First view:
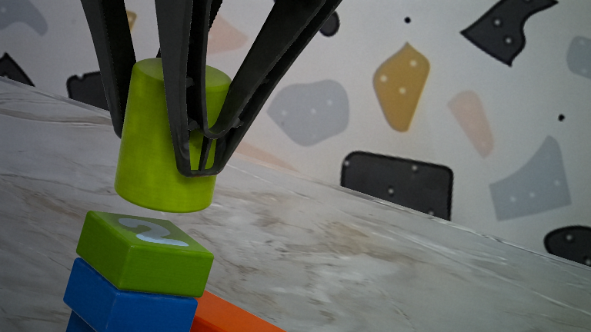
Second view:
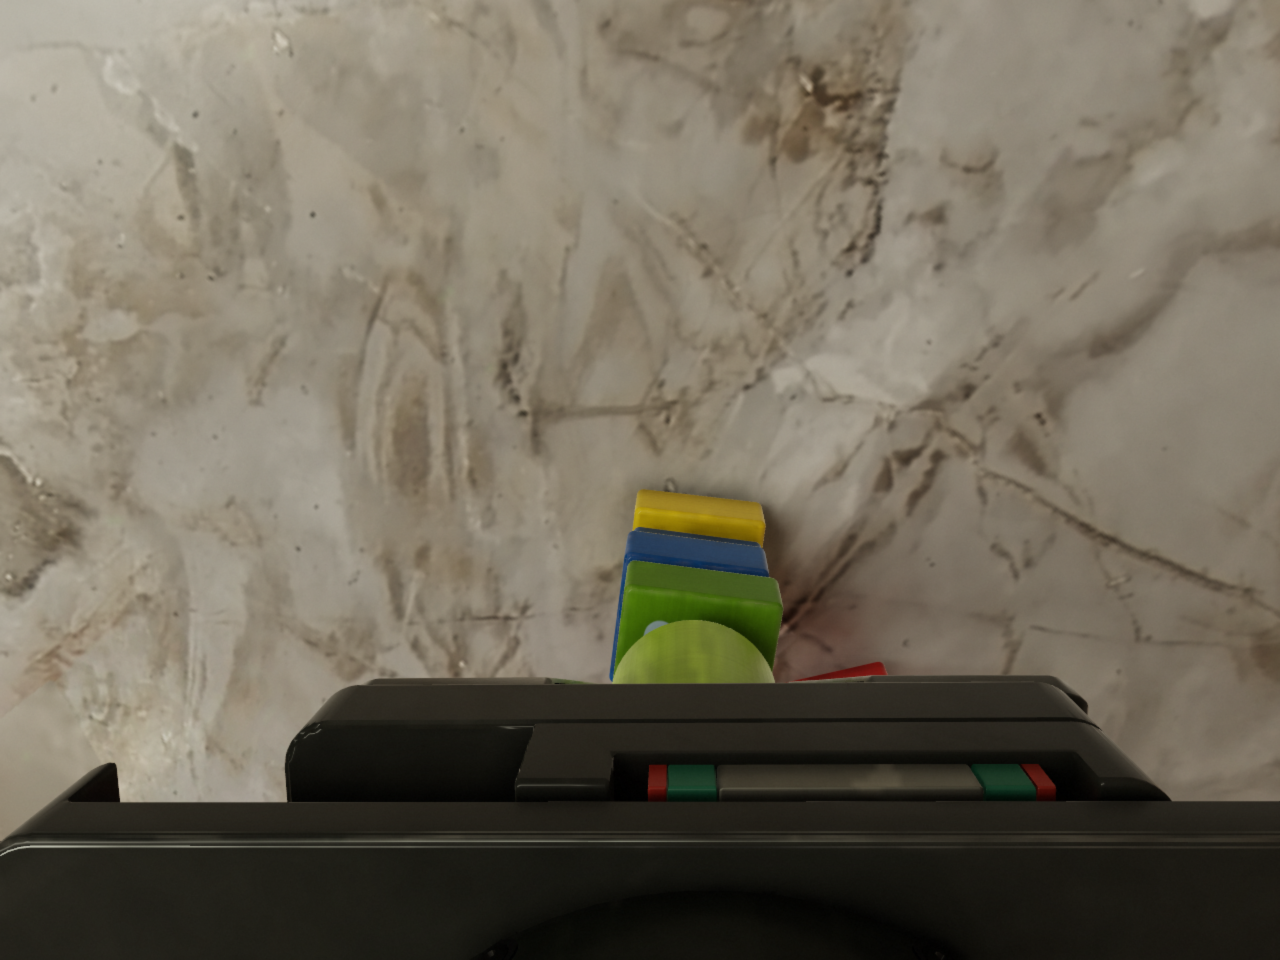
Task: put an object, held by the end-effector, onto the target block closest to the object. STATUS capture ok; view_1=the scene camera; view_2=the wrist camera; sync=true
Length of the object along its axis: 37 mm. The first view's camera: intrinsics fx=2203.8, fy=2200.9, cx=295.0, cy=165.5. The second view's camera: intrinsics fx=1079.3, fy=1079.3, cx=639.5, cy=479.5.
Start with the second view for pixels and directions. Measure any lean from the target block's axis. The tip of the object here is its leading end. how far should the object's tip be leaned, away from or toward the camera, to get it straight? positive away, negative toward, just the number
-9°
